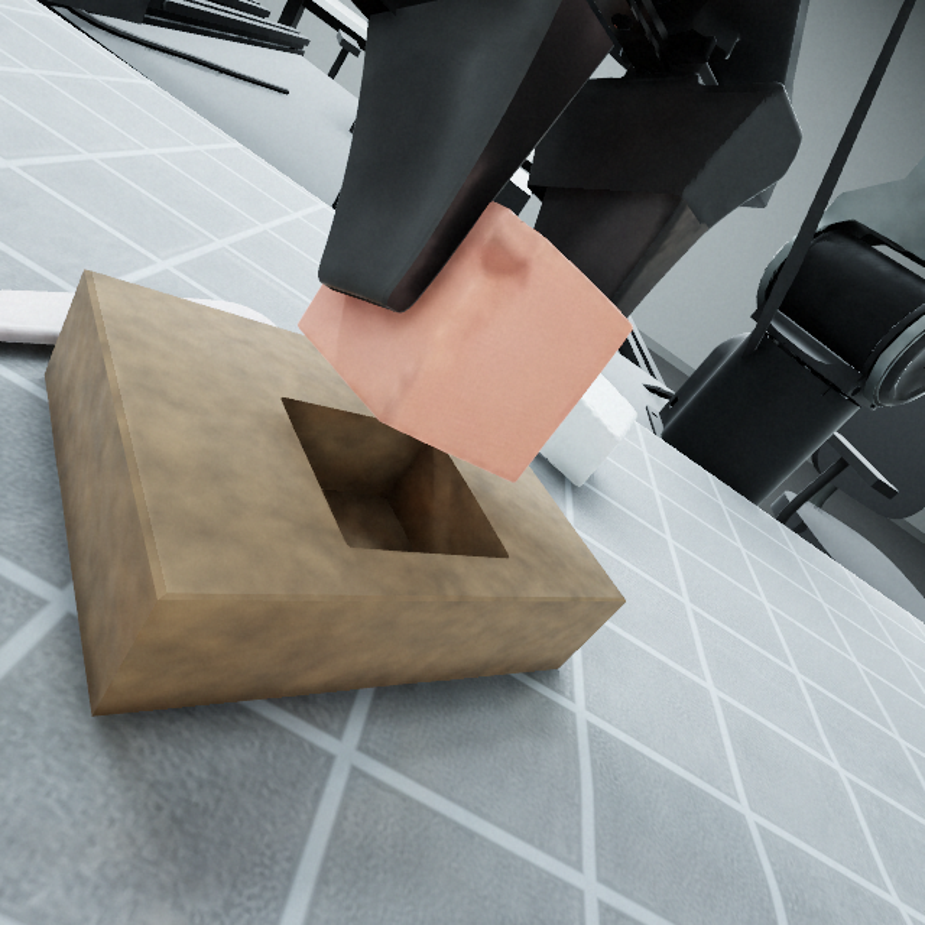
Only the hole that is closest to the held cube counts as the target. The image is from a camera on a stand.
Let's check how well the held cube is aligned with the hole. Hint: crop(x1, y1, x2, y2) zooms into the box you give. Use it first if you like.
crop(150, 260, 680, 790)
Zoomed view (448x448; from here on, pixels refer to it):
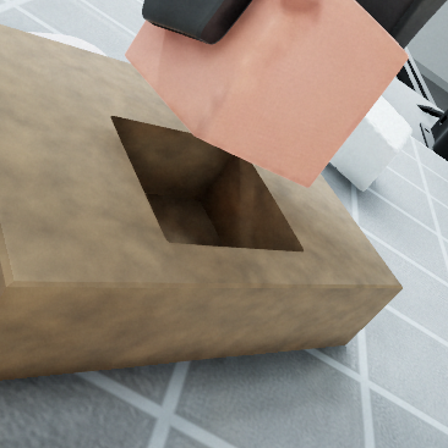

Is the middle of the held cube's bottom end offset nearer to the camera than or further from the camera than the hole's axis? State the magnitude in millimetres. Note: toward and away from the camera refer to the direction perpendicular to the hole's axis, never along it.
further, 1 mm

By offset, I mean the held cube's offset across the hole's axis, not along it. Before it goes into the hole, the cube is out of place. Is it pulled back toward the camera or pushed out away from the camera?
Pushed out

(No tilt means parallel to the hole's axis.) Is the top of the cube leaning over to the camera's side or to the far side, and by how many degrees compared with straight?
To the far side, 14 degrees.

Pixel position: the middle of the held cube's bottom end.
(218, 124)

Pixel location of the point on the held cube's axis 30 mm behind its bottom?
(301, 6)

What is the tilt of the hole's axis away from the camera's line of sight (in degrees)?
61°

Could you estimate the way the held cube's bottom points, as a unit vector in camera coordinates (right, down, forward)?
[-0.58, 0.79, 0.19]

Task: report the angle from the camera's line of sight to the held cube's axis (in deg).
80°

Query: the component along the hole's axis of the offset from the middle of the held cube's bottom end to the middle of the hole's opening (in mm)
13 mm

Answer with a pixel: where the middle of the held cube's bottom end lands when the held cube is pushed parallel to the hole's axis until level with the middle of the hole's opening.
(188, 167)
